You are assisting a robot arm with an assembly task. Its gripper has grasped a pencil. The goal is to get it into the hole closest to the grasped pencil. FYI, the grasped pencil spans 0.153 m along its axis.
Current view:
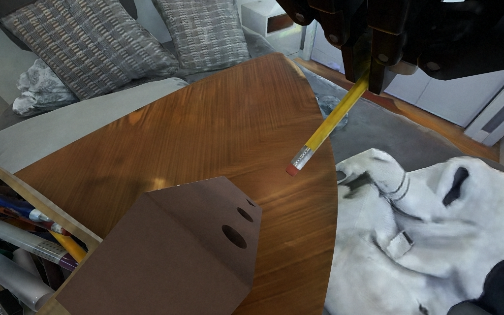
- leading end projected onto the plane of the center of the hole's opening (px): [251, 218]
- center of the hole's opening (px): [244, 214]
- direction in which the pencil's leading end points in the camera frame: [-0.63, 0.77, 0.02]
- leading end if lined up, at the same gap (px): [283, 169]
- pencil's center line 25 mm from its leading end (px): [316, 140]
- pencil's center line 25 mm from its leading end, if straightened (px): [316, 141]
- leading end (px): [288, 174]

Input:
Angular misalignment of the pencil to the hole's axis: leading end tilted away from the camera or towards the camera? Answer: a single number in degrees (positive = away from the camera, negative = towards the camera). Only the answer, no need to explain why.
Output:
0
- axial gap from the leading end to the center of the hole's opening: 34 mm

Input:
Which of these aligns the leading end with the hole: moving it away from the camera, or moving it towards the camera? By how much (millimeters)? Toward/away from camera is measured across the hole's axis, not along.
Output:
Can't tell exactly from this view: probably between 10 mm towards and 1 mm away. I'd look again from closer, or from another side.

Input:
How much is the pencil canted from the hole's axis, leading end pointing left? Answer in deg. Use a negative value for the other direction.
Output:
-1
